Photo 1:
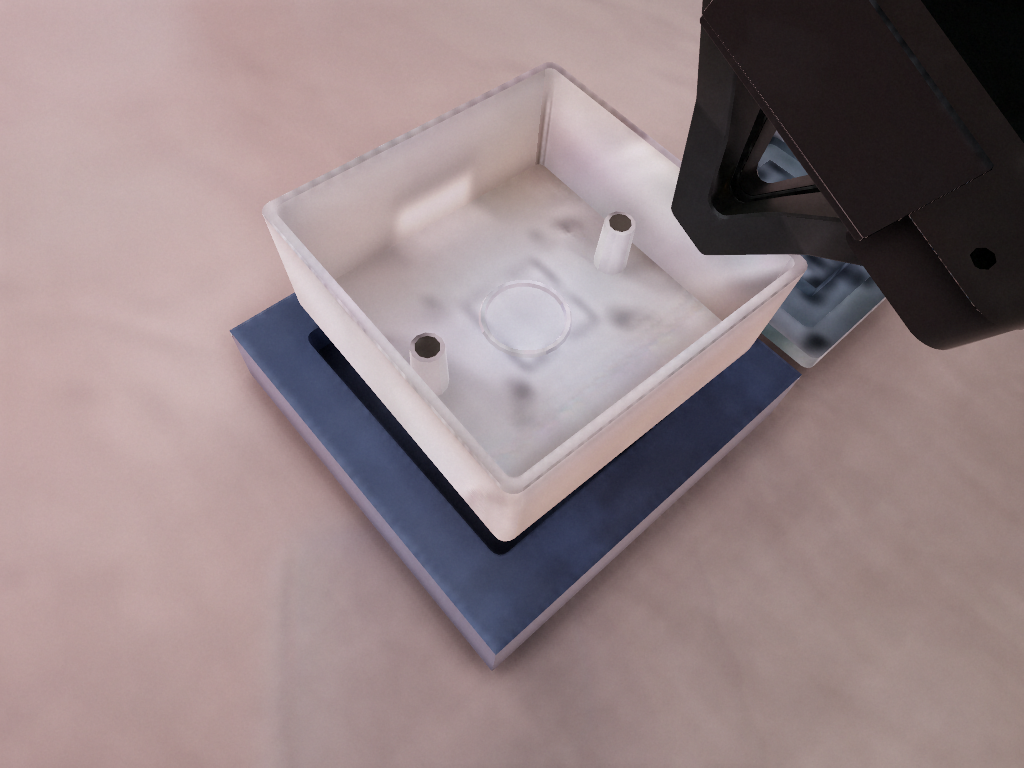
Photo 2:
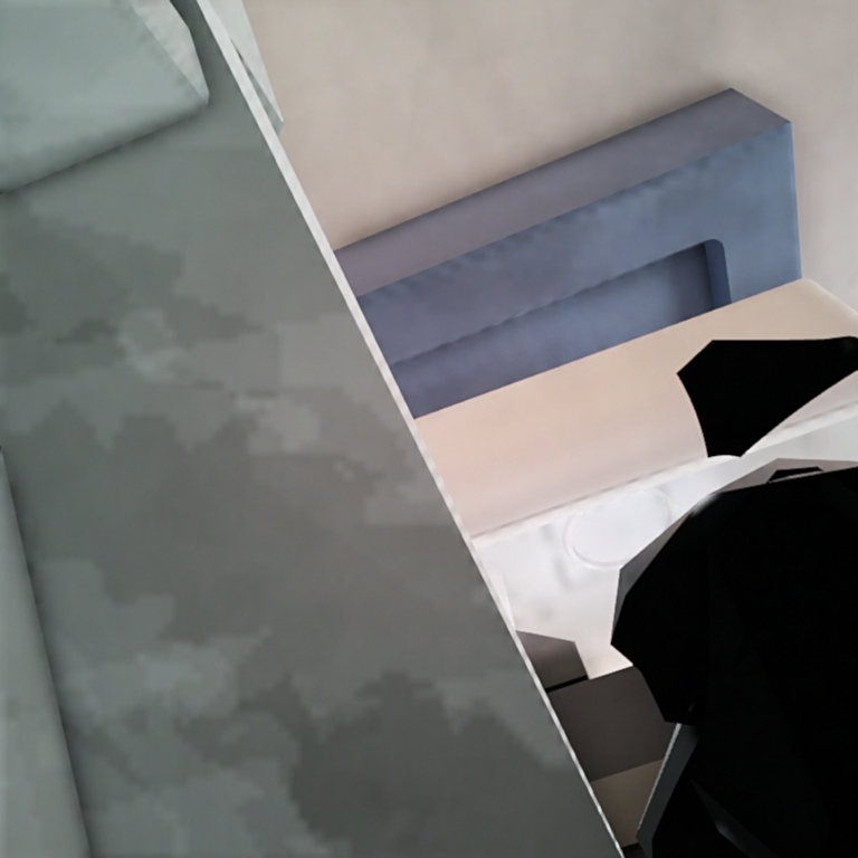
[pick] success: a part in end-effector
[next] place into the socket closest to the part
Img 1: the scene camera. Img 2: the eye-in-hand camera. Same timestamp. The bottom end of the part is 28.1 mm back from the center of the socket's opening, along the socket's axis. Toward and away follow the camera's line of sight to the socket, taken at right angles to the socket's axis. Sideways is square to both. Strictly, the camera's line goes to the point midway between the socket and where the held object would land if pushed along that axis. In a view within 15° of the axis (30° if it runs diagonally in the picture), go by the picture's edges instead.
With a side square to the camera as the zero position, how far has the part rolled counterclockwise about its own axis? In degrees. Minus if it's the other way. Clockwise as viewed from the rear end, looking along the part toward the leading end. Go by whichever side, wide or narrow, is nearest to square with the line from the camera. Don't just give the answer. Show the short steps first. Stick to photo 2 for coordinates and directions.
Across its leading end, its midline runs from (422, 587) to (818, 450)
Square to the camera, that would run from (433, 603) to (815, 429)
So it's rolled about 8° clockwise
Answer: -8
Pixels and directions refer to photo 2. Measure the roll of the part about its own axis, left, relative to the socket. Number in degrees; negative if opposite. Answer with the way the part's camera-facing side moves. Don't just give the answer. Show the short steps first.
Across its leading end, its midline runs from (422, 587) to (818, 450)
Matched to the socket, that would run from (424, 590) to (818, 446)
So it's rolled about 2° right
Answer: -2
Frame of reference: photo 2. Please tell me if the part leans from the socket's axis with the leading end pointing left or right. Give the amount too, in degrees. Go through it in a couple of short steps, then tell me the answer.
Leading end at (616, 520)
10 mm back along its center line: (633, 555)
If it were straight, that would be at (633, 555)
The difference has a component of 0.4 px right
At about 5.25 px/mm, that's 0.4 / 5.25 = 0.1 mm
Its rear end leans asin(0.1 / 10) = 1° that way, so its leading end points left
Answer: left, 1°
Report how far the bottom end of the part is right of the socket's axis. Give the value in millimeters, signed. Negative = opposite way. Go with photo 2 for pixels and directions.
5.0
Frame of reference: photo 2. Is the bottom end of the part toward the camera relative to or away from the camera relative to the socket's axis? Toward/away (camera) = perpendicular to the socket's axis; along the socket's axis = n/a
toward
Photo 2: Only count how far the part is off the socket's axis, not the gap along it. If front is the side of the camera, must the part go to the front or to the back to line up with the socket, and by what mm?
To the back, 6.6 mm.
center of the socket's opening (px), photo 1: (513, 353)
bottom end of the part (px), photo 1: (524, 322)
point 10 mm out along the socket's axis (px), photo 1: (515, 334)
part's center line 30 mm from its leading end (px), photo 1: (534, 244)
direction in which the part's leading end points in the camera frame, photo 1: [-0.05, 0.50, 0.87]
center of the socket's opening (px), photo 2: (565, 464)
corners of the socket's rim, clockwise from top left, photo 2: (317, 392), (722, 234), (761, 521), (452, 630)
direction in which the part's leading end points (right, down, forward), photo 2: [-0.15, -0.59, 0.79]
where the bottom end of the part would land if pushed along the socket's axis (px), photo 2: (576, 437)
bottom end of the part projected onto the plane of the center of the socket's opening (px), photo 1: (517, 377)
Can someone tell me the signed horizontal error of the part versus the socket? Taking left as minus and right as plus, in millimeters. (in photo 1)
+2.1 mm
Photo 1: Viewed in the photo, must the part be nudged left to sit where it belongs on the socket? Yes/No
Yes
